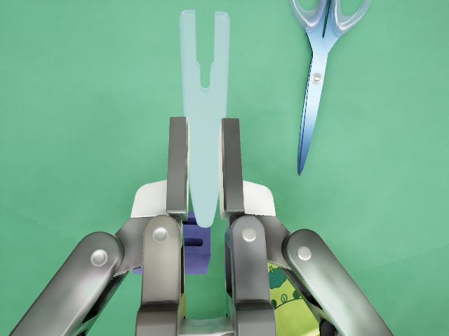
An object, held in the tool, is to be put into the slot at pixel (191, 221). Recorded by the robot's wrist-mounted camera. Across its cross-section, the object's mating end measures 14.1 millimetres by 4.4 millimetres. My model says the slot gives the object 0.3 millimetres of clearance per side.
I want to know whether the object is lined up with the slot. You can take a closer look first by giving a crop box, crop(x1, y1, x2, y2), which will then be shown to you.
crop(170, 160, 270, 260)
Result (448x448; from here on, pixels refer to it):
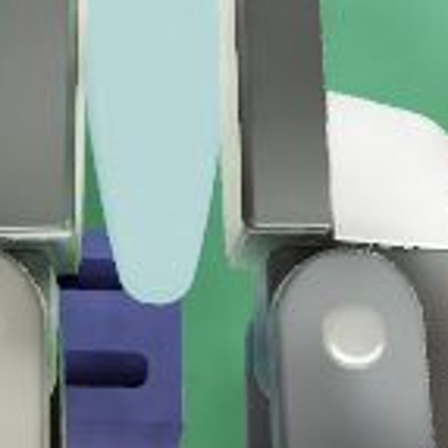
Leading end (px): (156, 298)
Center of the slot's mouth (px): (96, 274)
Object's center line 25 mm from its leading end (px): (156, 173)
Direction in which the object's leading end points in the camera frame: [-0.05, 0.74, 0.67]
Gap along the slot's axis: 4.7 mm
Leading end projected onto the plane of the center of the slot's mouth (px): (153, 316)

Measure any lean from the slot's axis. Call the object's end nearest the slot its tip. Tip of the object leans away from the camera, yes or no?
No

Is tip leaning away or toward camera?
toward

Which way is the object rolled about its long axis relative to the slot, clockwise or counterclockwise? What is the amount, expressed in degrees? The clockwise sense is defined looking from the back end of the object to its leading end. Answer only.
3° clockwise

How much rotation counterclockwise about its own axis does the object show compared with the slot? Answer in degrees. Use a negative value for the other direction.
-3

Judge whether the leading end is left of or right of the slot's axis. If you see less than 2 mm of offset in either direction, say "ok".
Right

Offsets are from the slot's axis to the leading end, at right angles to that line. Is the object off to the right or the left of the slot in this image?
The right

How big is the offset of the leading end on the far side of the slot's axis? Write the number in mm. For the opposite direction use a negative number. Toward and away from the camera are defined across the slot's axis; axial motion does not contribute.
-5.3

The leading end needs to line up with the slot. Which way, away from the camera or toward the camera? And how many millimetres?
5.3 mm away

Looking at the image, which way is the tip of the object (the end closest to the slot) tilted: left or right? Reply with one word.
right

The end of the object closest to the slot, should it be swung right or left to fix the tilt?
It should be swung left.
